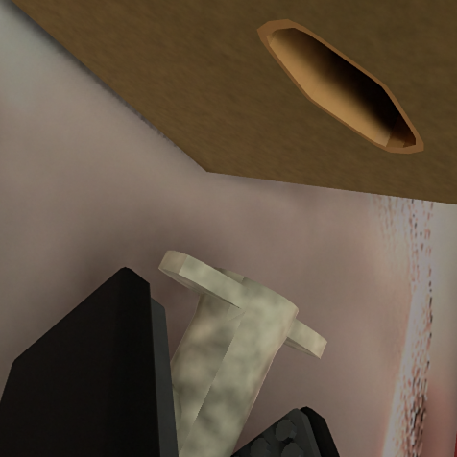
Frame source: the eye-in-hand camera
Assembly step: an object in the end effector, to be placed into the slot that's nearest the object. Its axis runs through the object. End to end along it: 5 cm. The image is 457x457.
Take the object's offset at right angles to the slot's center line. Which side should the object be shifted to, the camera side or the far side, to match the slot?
The camera side, 7 mm.
